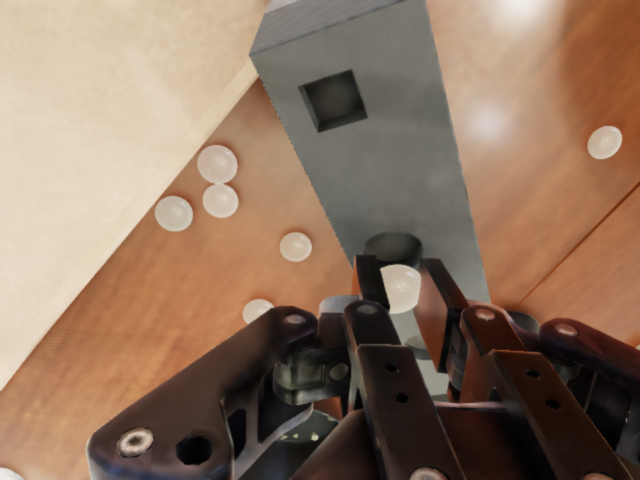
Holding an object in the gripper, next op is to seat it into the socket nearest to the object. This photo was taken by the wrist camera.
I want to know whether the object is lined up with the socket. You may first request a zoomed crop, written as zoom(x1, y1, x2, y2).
zoom(320, 210, 450, 340)
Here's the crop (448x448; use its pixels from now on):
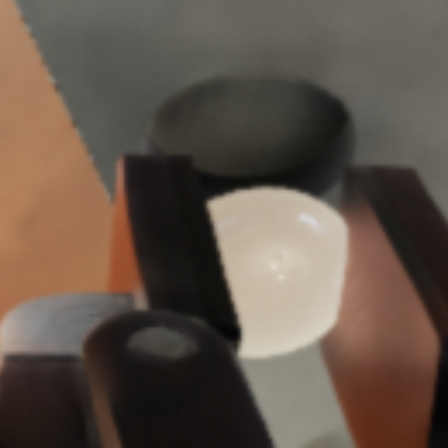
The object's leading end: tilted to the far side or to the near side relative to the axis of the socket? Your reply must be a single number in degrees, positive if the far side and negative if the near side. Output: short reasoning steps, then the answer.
Leading end at [254, 244]
10 mm back along its center line: [267, 315]
If it were straight, that would be at [258, 323]
The difference has a component of 6.5 px to the near side
At about 6.43 px/mm, that's 6.5 / 6.43 = 1.0 mm
Its rear end leans asin(1.0 / 10) = 6° that way, so its leading end points to the far side
Final answer: 6
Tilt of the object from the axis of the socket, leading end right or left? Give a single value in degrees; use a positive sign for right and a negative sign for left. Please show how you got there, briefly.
Leading end at [254, 244]
10 mm back along its center line: [267, 315]
If it were straight, that would be at [258, 323]
The difference has a component of 8.7 px right
At about 10.45 px/mm, that's 8.7 / 10.45 = 0.8 mm
Its rear end leans asin(0.8 / 10) = 5° that way, so its leading end points left
Final answer: -5
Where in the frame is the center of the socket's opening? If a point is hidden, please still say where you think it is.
[248, 147]
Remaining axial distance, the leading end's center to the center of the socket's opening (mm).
12.0 mm
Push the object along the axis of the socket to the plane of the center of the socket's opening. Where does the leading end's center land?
[248, 158]
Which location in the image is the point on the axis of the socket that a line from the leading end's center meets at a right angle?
[253, 233]
